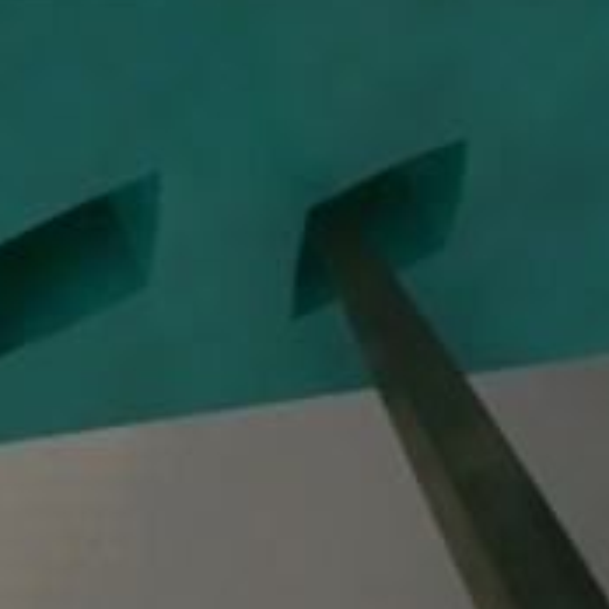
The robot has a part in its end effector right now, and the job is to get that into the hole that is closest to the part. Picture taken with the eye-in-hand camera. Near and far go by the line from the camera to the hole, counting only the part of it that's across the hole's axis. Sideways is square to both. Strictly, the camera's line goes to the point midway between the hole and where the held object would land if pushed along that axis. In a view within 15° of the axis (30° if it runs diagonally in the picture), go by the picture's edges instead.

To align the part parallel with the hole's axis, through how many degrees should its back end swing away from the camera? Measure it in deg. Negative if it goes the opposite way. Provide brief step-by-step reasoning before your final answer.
If it were straight, the part would be seen about 42° from end-on
It's seen about 47° from end-on
Its back end leans 47 - 42 = 5° further from the camera, so its leading end points nearer to the camera
So: -5
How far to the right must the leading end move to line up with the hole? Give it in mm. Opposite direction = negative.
2.2
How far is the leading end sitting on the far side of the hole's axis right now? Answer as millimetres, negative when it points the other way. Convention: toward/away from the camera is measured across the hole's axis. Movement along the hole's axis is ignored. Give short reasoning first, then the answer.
Leading end at [327, 218], hole at [379, 228]
Gap along the axis ≈ 0.9 mm
Pushed straight in, it lands at [321, 207]
Its miss has a component of 46.2 px nearer to the camera
Scale that way ≈ 13.76 px/mm
Offset = 46.2 / 13.76 = 3.4 mm
So: -3.4
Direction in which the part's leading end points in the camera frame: [-0.33, -0.59, 0.74]
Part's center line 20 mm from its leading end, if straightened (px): [466, 468]
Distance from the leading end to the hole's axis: 4.0 mm
